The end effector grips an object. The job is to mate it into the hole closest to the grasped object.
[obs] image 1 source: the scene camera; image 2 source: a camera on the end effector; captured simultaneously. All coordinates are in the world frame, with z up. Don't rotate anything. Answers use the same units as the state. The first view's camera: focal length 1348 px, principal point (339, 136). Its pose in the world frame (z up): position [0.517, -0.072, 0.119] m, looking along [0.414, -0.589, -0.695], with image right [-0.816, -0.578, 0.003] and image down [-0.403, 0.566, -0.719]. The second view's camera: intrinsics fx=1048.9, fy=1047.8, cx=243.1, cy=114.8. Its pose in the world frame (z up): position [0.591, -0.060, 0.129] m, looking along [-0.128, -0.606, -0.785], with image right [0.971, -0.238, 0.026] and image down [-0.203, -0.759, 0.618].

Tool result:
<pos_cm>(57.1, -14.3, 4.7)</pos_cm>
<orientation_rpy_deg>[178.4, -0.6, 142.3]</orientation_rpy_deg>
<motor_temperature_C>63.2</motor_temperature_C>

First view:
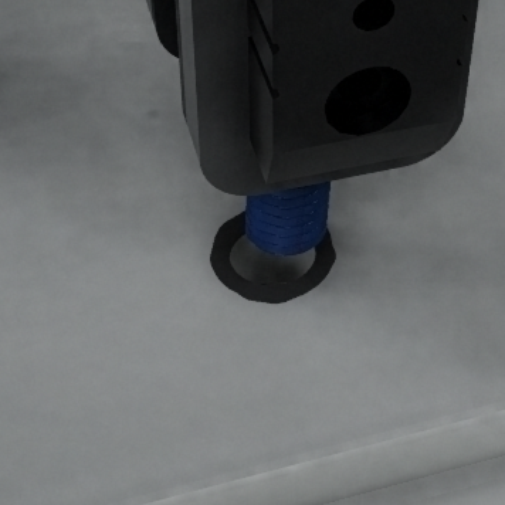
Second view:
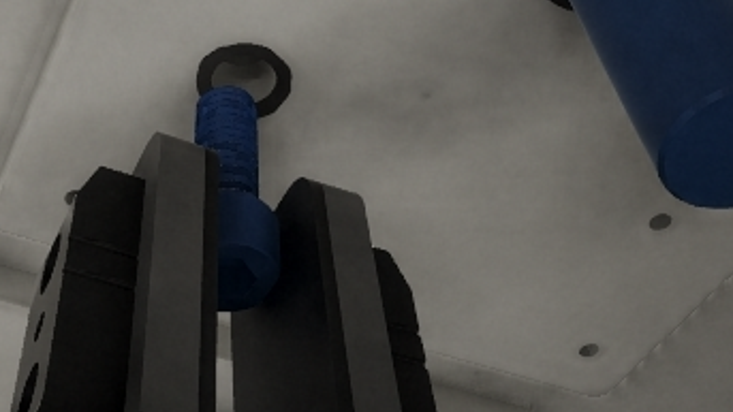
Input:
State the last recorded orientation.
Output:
[178.4, -0.6, 142.3]
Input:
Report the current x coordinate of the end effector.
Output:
57.1 cm
